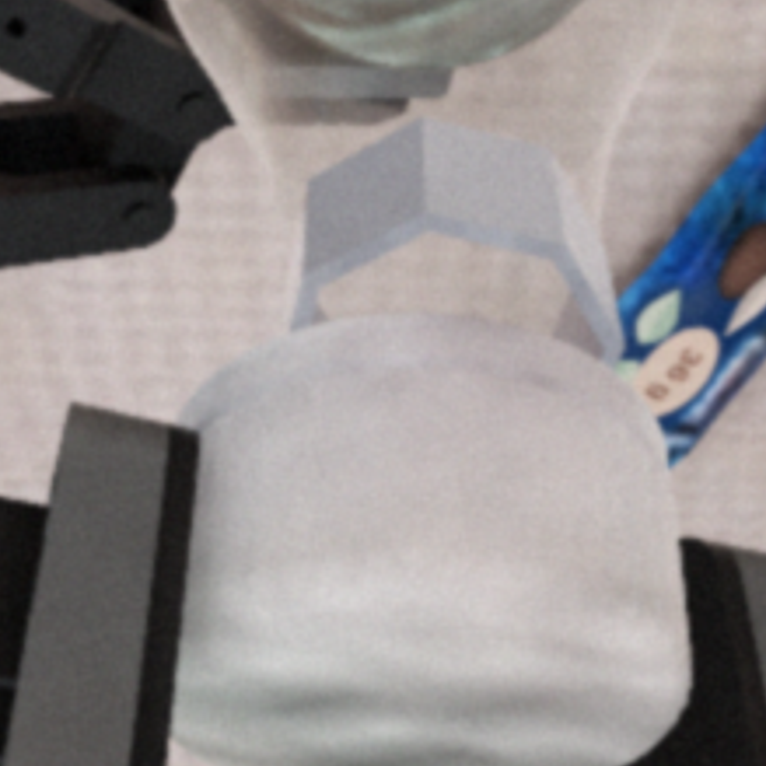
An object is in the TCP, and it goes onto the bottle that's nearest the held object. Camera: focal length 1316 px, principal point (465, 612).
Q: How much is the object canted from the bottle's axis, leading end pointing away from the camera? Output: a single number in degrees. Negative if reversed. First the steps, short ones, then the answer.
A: Leading end at (419, 480)
10 mm back along its center line: (418, 617)
If it were straight, that would be at (422, 594)
The difference has a component of 25.4 px further from the camera
At about 11.4 px/mm, that's 25.4 / 11.4 = 2.2 mm
Its rear end leans asin(2.2 / 10) = 13° that way, so its leading end points nearer to the camera
So: -13
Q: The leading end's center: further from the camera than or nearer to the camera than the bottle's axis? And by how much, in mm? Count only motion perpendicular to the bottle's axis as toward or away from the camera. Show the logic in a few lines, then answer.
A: Leading end at (419, 480), bottle at (449, 367)
Gap along the axis ≈ 17.2 mm
Pushed straight on, it lands at (415, 320)
Its miss has a component of 48.1 px nearer to the camera
Scale that way ≈ 11.16 px/mm
Offset = 48.1 / 11.16 = 4.3 mm
So: 4.3 mm nearer
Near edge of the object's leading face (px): (407, 310)
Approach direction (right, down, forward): [-0.04, -0.74, 0.67]
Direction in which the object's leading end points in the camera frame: [-0.01, -0.87, 0.49]
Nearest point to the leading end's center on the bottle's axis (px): (457, 527)
